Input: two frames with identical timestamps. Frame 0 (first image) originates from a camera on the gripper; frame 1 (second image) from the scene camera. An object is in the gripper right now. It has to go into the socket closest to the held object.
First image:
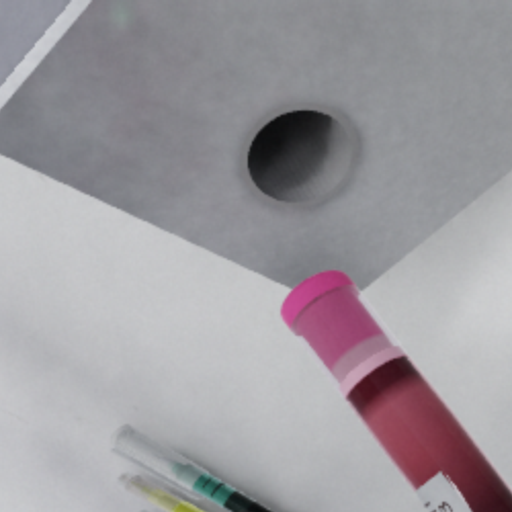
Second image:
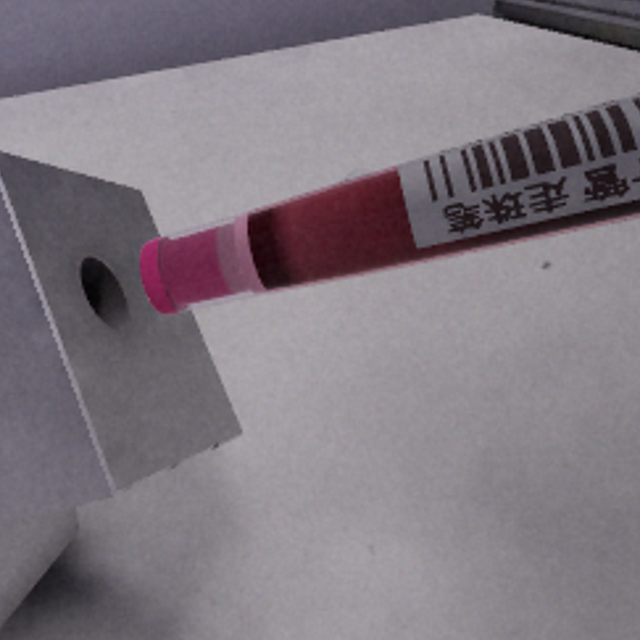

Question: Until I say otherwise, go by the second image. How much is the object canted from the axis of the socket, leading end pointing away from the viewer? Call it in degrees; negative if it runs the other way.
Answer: -1
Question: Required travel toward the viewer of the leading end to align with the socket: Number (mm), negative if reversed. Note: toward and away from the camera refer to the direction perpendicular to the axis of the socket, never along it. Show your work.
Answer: The second image: leading end at (153, 279), socket at (105, 292)
The first image: leading end at (312, 294), socket at (302, 160)
Let g be the gap along the axis, d the offset away from the second image's camera, and s the offset downward in the second image
s ≈ 1.3 mm
In the second image it looks 6.1 mm out along the axis: 0.9 g + 0.43 d = 6.1
In the first image it looks -7.3 mm across the axis (right is positive): 0.87 d + 0.5 s = -7.3
Solving: g = 11.1 mm, d = -9.1 mm
Final answer: -9.1
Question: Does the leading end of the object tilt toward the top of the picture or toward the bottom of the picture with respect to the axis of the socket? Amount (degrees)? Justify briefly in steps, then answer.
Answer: Leading end at (153, 279)
30 mm back along its center line: (447, 205)
If it were straight, that would be at (424, 146)
The difference has a component of 62.9 px toward the bottom of the picture
At about 10.23 px/mm, that's 62.9 / 10.23 = 6.1 mm
Its tail end leans asin(6.1 / 30) = 12° that way, so its leading end points toward the top of the picture
Final answer: up, 12°
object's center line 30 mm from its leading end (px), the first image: (461, 486)
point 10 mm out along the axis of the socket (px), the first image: (344, 231)
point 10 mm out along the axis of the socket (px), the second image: (164, 263)
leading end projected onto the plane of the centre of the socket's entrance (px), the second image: (83, 313)
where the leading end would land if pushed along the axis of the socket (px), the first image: (270, 220)
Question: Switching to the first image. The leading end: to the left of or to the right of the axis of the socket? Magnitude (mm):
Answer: left, 6.9 mm
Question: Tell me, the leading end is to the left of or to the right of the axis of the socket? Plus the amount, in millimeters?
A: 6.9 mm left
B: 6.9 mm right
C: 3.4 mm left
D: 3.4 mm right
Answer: A
